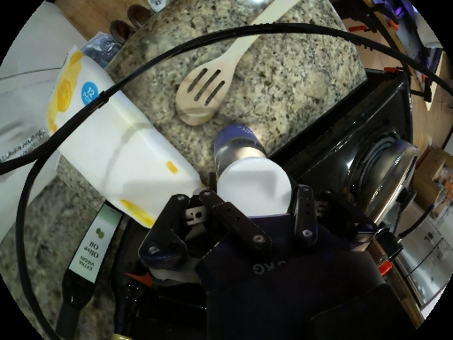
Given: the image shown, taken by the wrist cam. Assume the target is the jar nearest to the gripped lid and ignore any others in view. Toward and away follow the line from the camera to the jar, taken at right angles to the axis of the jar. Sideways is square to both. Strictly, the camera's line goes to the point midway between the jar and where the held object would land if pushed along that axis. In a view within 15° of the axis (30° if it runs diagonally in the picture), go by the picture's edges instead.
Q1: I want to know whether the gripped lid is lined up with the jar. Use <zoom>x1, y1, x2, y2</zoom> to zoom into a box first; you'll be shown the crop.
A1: <zoom>180, 110, 340, 270</zoom>
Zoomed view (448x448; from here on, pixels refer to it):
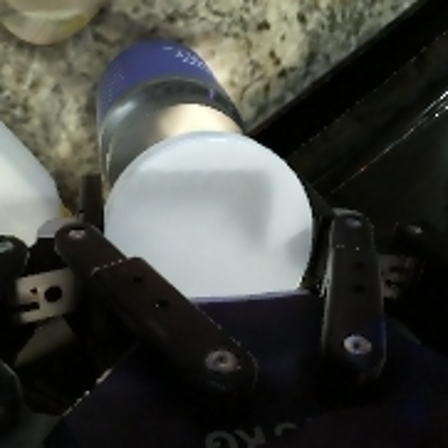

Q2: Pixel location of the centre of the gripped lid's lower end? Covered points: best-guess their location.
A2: (205, 236)

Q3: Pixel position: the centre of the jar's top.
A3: (181, 172)

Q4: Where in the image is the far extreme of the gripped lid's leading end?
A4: (238, 318)

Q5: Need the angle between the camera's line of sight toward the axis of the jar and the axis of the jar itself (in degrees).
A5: 33

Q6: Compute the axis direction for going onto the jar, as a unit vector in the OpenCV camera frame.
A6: [-0.11, -0.50, 0.86]

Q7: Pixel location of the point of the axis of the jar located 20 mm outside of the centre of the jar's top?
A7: (192, 200)

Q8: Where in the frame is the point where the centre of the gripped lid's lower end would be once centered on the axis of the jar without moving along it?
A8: (209, 244)

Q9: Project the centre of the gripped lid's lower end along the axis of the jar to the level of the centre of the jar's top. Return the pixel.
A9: (178, 164)

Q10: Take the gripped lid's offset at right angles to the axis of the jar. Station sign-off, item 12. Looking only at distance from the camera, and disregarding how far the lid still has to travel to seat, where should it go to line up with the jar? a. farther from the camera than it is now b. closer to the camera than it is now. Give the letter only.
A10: a

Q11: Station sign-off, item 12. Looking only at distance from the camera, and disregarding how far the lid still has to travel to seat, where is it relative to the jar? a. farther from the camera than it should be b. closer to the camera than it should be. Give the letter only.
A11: b

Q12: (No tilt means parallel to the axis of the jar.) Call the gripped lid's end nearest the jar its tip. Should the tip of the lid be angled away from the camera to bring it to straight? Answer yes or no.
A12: no

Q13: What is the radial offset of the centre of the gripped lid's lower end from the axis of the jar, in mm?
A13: 4.0
